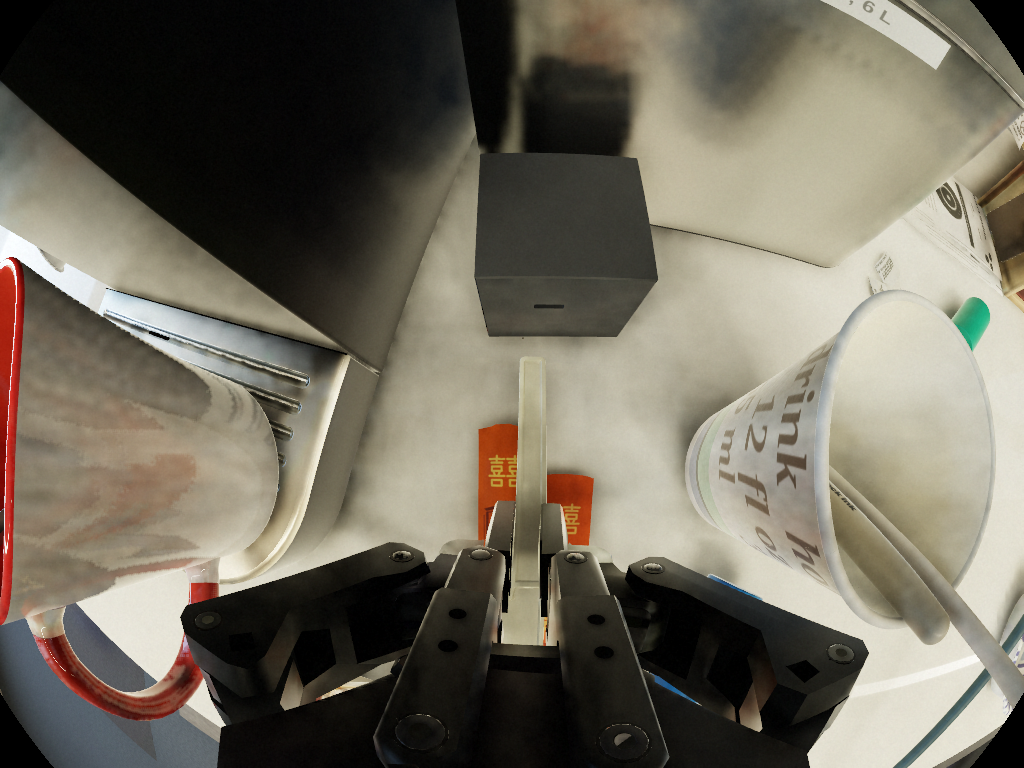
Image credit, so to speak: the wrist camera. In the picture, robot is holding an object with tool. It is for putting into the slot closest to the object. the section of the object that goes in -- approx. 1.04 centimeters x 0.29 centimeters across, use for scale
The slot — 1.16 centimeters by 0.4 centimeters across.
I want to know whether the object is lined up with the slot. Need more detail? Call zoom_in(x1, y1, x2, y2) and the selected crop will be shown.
zoom_in(410, 250, 630, 470)
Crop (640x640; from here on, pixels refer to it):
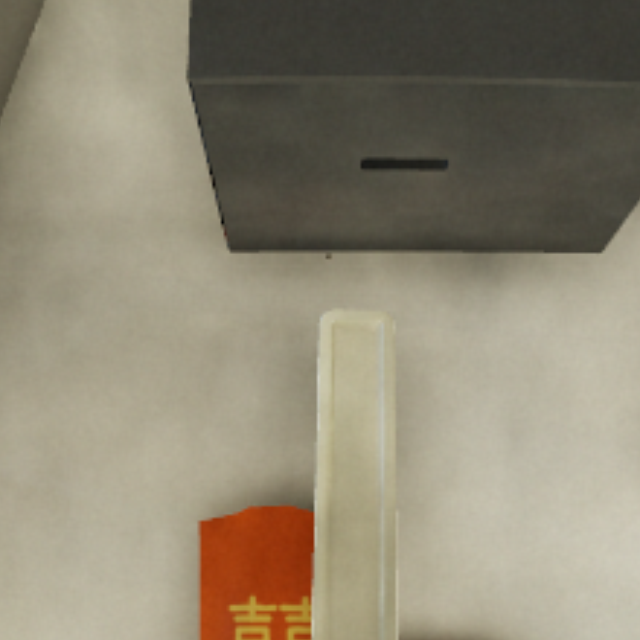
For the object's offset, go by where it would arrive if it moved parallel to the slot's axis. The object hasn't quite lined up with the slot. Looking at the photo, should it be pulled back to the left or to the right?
It should be pulled back to the right.
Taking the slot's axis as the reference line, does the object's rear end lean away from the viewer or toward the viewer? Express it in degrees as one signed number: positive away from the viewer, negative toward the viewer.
-1
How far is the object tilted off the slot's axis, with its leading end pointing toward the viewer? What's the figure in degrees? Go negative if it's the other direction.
-1
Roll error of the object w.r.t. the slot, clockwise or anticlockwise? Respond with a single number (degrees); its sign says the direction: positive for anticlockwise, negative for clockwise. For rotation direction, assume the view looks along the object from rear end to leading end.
-1
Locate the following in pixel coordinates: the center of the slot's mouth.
(404, 164)
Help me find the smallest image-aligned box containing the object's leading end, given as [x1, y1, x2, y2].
[319, 309, 394, 317]
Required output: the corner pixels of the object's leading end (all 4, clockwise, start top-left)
(319, 309), (394, 310), (393, 317), (319, 315)
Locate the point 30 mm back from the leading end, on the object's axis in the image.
(354, 548)
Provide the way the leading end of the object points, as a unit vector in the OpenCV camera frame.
[0.02, -0.98, 0.22]
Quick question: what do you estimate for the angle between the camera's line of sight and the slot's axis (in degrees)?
68°
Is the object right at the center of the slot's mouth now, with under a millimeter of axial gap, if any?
no
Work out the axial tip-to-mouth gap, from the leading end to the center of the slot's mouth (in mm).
20 mm
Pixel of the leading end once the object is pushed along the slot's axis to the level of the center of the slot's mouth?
(355, 169)
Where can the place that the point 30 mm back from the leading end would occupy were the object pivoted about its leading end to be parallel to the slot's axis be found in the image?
(358, 549)
